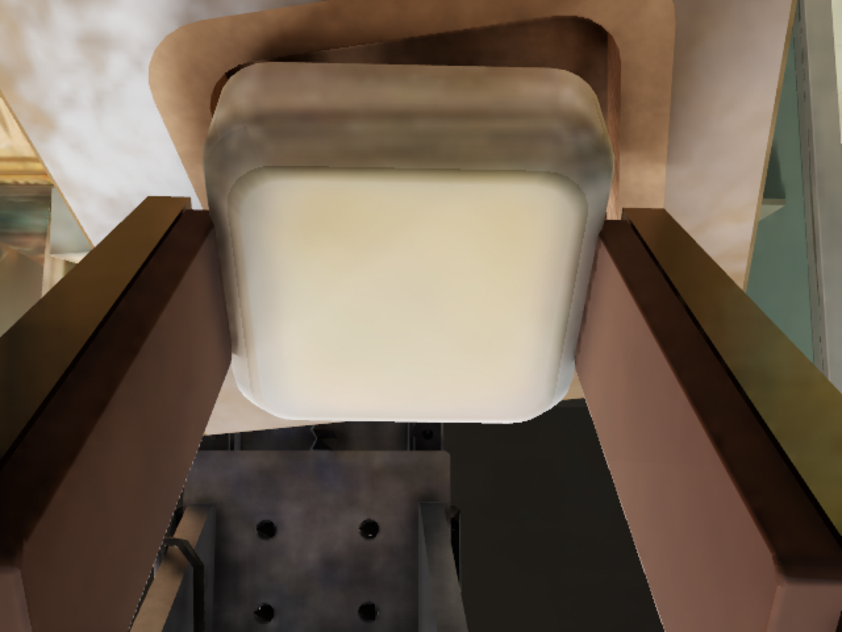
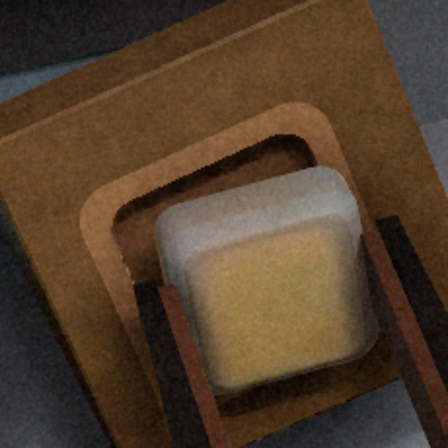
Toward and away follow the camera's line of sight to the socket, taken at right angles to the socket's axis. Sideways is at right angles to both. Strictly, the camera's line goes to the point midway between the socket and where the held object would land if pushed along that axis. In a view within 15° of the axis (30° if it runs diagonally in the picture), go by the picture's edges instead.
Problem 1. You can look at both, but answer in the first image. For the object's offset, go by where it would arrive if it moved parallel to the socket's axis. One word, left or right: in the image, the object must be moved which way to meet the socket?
right

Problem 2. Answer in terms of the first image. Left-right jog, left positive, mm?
-2.6 mm

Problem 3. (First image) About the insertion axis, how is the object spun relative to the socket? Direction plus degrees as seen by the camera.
CW 11°

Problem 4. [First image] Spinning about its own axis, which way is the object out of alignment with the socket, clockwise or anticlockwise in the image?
It's out clockwise.

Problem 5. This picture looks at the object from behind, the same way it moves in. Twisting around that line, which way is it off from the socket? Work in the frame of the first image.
Clockwise.

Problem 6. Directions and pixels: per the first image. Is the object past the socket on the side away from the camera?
No

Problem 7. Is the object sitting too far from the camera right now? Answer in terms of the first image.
No

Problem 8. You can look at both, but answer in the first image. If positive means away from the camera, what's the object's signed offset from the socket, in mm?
-0.6 mm

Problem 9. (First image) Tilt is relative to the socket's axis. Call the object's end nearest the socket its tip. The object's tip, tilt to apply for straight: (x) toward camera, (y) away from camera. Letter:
x
